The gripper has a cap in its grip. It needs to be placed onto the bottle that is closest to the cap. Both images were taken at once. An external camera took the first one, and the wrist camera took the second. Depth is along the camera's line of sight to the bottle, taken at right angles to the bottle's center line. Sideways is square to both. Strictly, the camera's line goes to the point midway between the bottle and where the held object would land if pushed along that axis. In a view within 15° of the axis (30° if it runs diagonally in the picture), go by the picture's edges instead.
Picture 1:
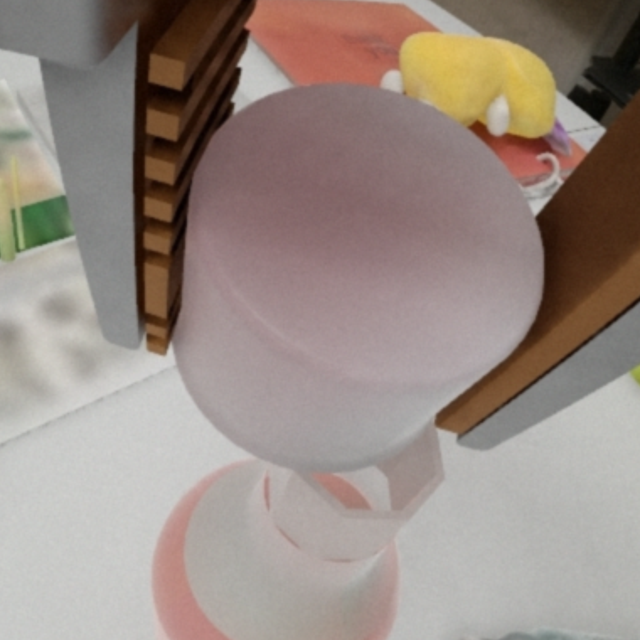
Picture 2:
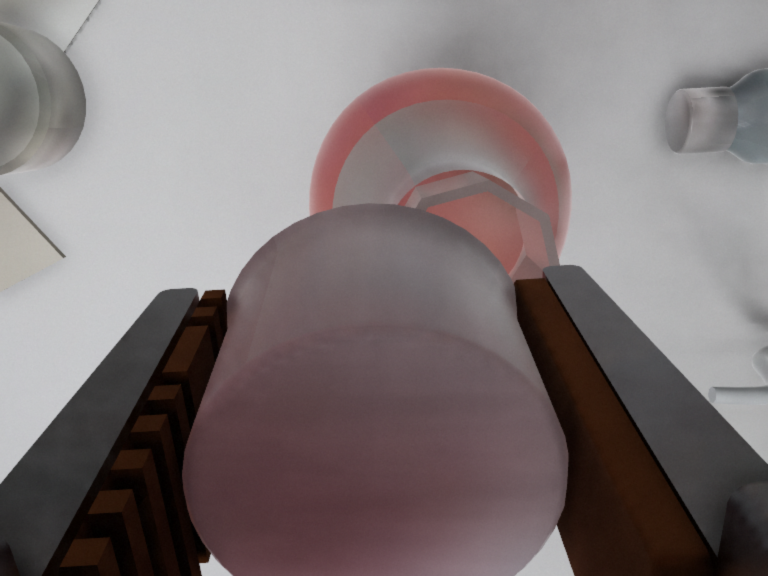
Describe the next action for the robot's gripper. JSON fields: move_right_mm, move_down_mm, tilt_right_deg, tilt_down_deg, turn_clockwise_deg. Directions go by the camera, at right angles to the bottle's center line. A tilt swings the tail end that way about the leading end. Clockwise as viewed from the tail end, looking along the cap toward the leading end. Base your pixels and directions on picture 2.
{"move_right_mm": 13.5, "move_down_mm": -3.4, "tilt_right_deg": -2, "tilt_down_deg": -13, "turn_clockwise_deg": 0}
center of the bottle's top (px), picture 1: (369, 445)
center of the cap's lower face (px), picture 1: (318, 328)
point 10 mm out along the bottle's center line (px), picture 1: (393, 410)
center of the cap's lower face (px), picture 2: (374, 347)
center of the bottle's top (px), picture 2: (474, 268)
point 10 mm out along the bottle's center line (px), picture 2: (484, 285)
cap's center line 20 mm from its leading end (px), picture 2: (377, 477)
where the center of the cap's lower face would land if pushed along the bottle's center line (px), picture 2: (377, 292)
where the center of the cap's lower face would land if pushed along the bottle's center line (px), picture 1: (275, 436)
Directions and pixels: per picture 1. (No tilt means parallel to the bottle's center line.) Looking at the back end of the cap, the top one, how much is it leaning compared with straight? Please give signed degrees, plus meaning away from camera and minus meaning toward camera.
-12°
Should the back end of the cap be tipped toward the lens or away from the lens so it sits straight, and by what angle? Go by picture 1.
Away from the lens, 12°
